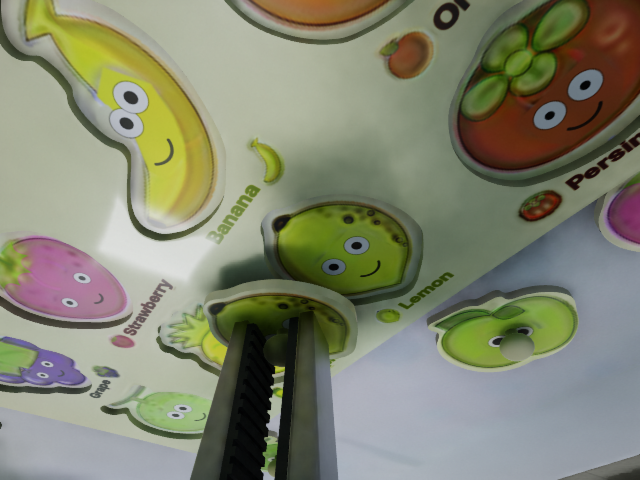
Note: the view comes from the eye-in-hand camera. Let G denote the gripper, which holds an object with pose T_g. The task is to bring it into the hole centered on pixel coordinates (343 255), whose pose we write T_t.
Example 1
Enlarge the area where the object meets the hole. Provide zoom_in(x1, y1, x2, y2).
zoom_in(140, 80, 530, 470)
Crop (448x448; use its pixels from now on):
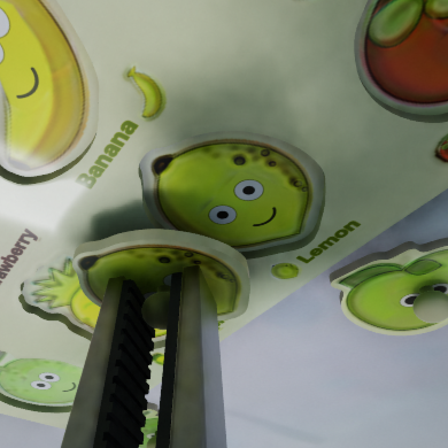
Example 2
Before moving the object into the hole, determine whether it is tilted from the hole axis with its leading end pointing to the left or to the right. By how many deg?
0 degrees
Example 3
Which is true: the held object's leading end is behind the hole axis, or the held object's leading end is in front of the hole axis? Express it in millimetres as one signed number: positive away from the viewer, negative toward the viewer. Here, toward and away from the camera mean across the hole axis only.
+23
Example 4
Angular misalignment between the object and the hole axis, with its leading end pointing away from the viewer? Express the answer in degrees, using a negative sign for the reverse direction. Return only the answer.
-5
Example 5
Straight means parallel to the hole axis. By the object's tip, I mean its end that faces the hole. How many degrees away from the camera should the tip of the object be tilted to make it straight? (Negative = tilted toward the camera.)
5°
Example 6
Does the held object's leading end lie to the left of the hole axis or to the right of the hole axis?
left
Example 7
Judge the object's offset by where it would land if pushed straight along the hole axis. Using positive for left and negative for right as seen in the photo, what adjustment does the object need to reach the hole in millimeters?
-19 mm
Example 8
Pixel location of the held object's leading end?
x=166, y=278
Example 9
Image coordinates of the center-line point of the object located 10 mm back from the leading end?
x=164, y=309
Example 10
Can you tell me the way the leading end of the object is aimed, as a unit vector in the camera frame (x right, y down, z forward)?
[0.00, -0.75, 0.66]
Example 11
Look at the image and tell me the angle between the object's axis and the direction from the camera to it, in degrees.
60
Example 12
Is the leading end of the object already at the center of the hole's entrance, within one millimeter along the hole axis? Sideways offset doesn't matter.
no
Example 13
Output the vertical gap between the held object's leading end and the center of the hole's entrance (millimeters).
10
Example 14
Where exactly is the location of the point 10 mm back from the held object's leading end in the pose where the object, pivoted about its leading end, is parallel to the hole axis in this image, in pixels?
x=164, y=308
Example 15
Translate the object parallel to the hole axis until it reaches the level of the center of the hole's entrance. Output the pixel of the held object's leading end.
x=167, y=252
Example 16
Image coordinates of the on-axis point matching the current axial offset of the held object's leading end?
x=235, y=228
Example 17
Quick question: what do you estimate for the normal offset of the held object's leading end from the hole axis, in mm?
30
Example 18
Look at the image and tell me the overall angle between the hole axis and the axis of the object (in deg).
5
